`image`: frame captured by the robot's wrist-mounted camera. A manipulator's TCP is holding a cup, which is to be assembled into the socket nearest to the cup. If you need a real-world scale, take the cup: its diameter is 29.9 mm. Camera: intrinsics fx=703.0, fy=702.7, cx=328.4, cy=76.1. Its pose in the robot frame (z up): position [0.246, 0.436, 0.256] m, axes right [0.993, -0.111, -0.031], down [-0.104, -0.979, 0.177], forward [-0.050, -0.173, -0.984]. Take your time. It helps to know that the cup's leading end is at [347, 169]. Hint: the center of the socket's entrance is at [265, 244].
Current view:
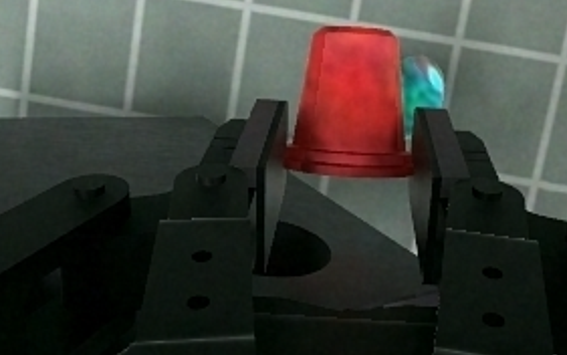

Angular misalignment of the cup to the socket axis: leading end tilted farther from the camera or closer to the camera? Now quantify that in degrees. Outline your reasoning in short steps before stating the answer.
If it were straight, the cup would be seen about 73° from end-on
It's seen about 84° from end-on
Its back end leans 84 - 73 = 11° farther from the camera, so its leading end points closer to the camera
So: 11 deg closer
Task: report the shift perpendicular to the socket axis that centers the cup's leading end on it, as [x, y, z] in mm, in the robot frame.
[-14.9, 4.3, -0.2]
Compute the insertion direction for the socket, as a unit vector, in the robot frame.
[-0.27, -0.96, 0.00]
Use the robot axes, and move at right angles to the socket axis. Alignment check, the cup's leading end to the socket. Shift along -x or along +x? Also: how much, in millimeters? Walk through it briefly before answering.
Move right ≈ -15.5 mm, along [0.96, -0.27, 0.00]
Move farther from the camera ≈ 0.2 mm, along [0.00, 0.00, -1.00]
x: -15.5 × 0.96 + 0.2 × 0.0 = -14.9 mm
So: 14.9 mm -x
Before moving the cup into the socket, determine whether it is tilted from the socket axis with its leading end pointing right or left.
right
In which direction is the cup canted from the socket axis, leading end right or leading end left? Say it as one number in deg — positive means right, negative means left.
6
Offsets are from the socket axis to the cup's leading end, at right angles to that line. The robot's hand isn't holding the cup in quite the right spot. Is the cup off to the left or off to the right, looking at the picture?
It's off to the right.
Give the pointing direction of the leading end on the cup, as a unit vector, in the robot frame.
[-0.16, -0.97, 0.20]
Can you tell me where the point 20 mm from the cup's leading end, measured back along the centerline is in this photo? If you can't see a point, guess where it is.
[352, 80]
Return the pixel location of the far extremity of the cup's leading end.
[347, 162]
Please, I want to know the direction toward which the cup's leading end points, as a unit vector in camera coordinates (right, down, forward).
[-0.06, 1.00, -0.02]
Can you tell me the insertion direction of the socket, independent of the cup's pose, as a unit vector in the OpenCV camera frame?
[-0.17, 0.97, 0.18]
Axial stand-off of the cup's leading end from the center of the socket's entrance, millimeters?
21.3 mm
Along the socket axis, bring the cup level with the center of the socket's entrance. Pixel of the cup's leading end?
[331, 256]
